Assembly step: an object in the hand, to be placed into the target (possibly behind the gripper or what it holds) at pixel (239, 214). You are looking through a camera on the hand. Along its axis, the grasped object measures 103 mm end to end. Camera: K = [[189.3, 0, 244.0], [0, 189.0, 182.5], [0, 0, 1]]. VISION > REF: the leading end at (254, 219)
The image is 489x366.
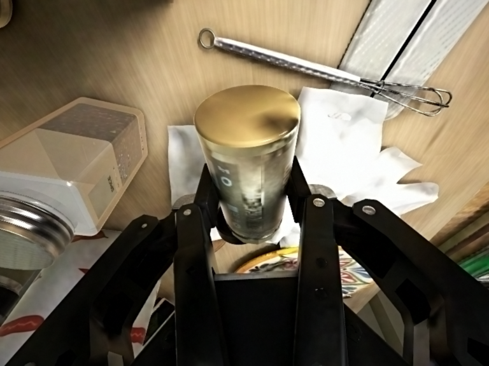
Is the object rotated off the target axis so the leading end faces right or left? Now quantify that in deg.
Left, 2 degrees
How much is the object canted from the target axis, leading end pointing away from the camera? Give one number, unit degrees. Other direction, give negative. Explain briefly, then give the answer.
Leading end at (254, 219)
50 mm back along its center line: (251, 183)
If it were straight, that would be at (245, 172)
The difference has a component of 10.0 px toward the camera
At about 0.88 px/mm, that's 10.0 / 0.88 = 11.4 mm
Its back end leans asin(11.4 / 50) = 13° that way, so its leading end points away from the camera
Answer: 13
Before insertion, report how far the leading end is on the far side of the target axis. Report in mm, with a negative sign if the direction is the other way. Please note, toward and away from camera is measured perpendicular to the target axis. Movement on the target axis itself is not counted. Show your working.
Leading end at (254, 219), target at (239, 214)
Gap along the axis ≈ 10.7 mm
Pushed straight in, it lands at (255, 226)
Its miss has a component of 15.3 px toward the camera
Scale that way ≈ 0.82 px/mm
Offset = 15.3 / 0.82 = 18.7 mm
Answer: -18.7
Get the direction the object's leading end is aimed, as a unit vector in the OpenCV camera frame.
[0.08, 0.62, 0.78]
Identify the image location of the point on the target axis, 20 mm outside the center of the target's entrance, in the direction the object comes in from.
(236, 200)
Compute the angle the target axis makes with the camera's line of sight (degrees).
43 degrees
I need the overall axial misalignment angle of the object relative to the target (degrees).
13 degrees
